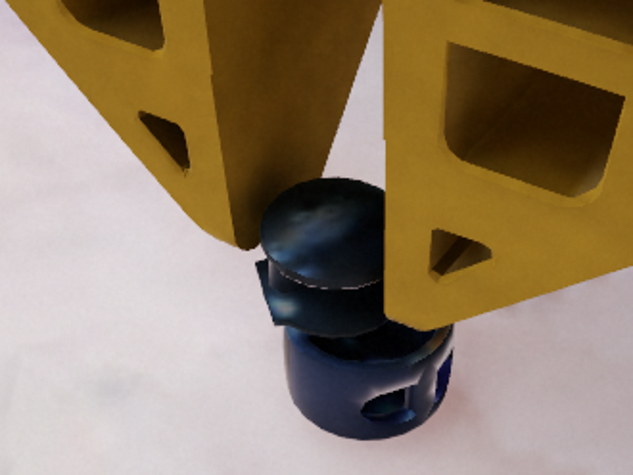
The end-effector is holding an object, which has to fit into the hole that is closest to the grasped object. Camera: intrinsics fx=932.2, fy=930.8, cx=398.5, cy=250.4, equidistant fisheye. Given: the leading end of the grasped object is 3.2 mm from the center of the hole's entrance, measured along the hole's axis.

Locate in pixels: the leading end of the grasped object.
[333, 284]

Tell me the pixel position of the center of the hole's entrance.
[368, 308]

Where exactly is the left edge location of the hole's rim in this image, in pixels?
[297, 308]

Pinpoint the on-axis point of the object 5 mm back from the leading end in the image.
[335, 245]

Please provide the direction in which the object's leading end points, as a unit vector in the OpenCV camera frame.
[-0.07, 0.72, 0.69]

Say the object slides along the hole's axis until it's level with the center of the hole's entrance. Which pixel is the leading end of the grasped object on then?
[334, 309]

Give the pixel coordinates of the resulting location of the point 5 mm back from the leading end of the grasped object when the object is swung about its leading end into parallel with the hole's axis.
[333, 242]

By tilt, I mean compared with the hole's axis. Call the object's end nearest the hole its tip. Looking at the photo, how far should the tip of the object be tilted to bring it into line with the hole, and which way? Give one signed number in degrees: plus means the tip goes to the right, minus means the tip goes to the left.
2°

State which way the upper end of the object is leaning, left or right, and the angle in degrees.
Right, 2 degrees

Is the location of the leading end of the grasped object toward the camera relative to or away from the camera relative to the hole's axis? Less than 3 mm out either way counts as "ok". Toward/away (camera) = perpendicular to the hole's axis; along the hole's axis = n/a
ok

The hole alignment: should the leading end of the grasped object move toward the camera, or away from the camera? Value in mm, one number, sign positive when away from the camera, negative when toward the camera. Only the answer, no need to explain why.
0
